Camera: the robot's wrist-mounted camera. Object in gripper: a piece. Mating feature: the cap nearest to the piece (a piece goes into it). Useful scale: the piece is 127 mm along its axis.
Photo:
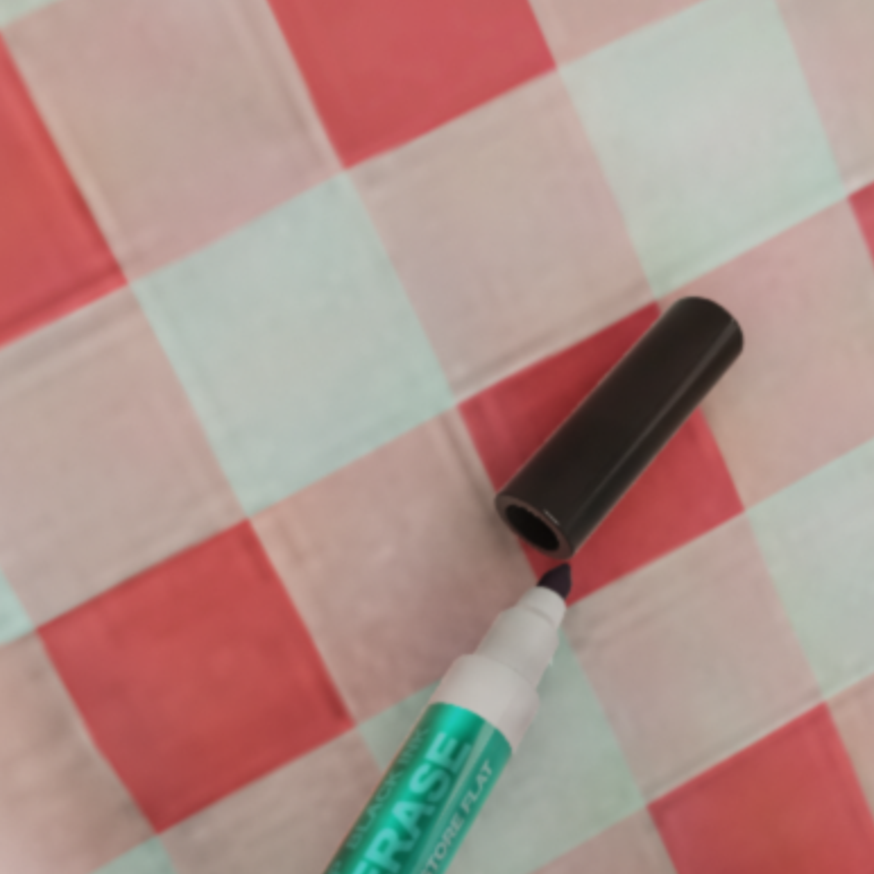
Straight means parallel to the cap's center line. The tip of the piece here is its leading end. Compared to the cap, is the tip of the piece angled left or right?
Left.

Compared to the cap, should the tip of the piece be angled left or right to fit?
Right.

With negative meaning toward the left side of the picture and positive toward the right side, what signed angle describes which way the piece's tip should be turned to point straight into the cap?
+8°

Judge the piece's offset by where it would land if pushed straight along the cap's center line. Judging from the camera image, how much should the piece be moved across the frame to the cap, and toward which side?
8.4 mm toward the left

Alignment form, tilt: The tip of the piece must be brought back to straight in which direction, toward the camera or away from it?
The tip must be brought back 20° toward the camera.

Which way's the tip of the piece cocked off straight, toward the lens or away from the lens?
Away

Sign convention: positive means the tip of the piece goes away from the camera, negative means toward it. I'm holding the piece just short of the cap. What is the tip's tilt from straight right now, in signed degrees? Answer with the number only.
20
